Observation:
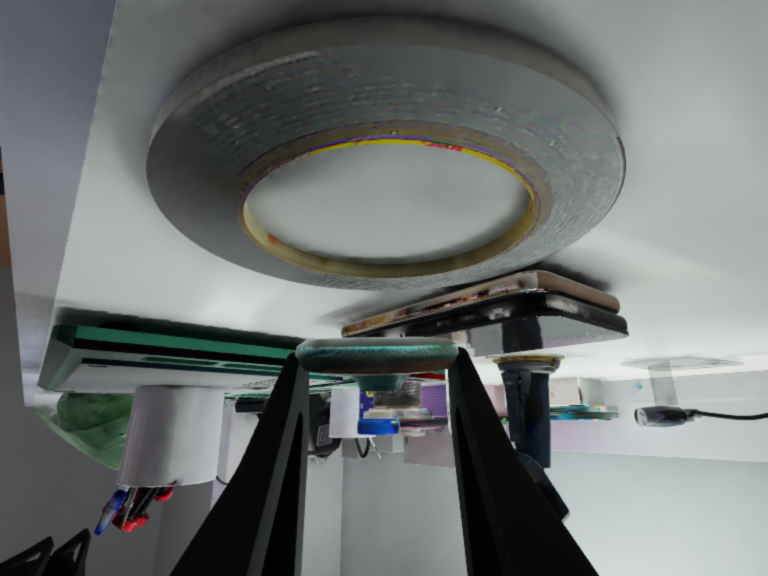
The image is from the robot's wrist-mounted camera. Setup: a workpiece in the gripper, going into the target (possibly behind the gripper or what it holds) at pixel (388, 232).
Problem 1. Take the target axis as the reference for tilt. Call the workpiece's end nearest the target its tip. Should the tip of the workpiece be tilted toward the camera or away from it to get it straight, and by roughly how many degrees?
Away from the camera, 11°
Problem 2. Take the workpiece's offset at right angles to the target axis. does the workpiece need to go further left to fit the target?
no
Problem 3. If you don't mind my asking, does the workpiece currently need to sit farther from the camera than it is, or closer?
closer
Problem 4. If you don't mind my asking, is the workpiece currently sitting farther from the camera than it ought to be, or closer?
farther
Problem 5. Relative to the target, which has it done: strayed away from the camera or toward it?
away
